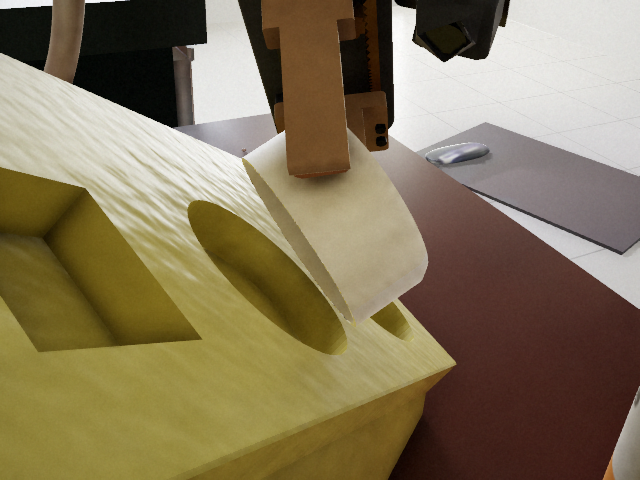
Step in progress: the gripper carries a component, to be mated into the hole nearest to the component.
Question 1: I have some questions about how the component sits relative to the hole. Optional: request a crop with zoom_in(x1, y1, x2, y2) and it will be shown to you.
zoom_in(70, 70, 450, 450)
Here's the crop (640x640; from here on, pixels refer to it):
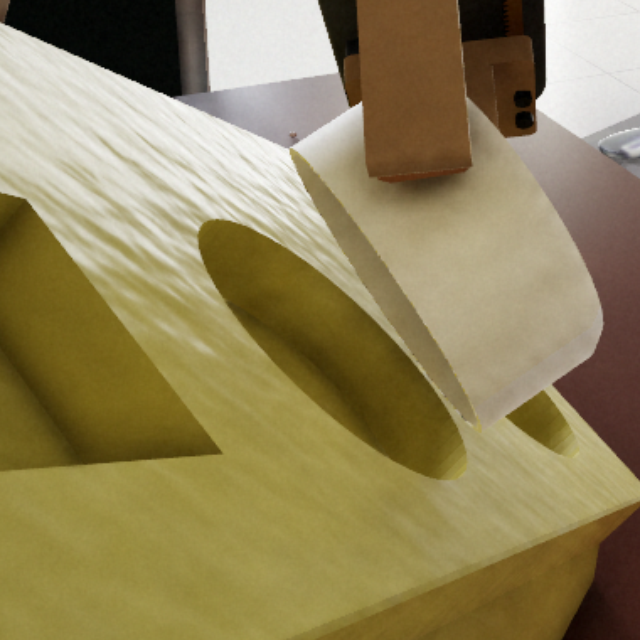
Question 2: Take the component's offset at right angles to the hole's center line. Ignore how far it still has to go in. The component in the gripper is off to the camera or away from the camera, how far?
To the camera, 5.1 mm.
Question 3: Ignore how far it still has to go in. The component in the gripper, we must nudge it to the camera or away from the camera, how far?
Away from the camera, 5.1 mm.
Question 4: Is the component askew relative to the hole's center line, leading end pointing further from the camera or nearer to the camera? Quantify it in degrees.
17 deg nearer
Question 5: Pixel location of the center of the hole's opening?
[338, 344]
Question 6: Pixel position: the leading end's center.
[383, 292]
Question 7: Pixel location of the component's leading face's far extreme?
[369, 293]
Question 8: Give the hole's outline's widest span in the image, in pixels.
360
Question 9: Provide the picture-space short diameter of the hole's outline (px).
101
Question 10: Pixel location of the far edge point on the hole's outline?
[367, 313]
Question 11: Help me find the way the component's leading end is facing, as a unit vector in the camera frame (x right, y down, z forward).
[-0.82, 0.56, -0.11]
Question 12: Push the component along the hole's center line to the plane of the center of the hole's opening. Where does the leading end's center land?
[329, 348]
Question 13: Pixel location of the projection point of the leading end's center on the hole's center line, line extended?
[391, 289]
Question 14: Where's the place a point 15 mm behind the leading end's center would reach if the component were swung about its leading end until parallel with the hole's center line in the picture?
[451, 221]
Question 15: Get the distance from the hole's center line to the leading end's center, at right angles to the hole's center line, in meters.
0.0052
